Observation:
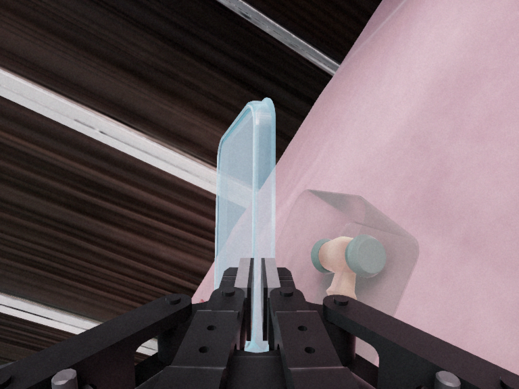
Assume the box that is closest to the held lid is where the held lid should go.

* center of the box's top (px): (291, 280)
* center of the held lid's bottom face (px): (245, 222)
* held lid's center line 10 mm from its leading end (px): (230, 222)
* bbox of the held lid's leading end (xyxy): [225, 86, 275, 370]
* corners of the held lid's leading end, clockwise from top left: (275, 86), (274, 370), (225, 308), (228, 141)
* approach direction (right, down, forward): [0.88, 0.40, 0.26]
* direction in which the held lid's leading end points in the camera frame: [0.95, 0.04, 0.31]
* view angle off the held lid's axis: 75°
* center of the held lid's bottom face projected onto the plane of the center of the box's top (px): (300, 246)
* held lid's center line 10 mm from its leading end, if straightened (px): (231, 216)
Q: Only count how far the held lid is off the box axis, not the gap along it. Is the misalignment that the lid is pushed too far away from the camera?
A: Yes
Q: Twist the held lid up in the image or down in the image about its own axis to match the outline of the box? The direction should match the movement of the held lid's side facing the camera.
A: down
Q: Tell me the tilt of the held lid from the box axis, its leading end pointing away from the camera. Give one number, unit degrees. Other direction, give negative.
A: +1
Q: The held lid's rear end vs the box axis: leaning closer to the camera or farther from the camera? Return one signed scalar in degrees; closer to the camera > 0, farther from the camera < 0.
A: +1
